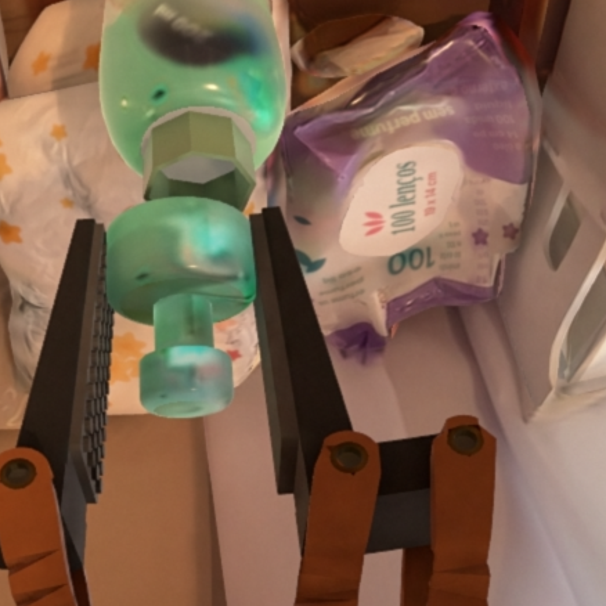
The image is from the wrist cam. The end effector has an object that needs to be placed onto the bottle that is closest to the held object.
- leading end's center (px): (179, 233)
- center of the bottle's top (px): (199, 191)
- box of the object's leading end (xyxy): [106, 195, 251, 265]
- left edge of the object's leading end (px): (107, 236)
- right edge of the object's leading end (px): (251, 228)
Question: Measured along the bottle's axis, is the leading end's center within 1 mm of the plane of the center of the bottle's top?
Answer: no
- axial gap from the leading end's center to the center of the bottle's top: 14.2 mm
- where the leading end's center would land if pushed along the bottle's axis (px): (177, 188)
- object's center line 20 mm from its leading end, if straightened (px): (181, 305)
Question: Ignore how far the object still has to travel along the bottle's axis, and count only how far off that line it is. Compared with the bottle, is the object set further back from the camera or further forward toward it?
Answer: Further forward
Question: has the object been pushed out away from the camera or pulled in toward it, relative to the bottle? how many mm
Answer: pulled in toward the camera, 1.5 mm
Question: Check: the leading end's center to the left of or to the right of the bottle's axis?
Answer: left
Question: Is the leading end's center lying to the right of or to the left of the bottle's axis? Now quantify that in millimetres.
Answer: 5.5 mm left
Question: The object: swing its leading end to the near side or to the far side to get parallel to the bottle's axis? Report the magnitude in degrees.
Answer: 10.4° to the far side
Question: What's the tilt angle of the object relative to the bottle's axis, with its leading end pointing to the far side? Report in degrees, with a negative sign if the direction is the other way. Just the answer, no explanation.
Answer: -10.4
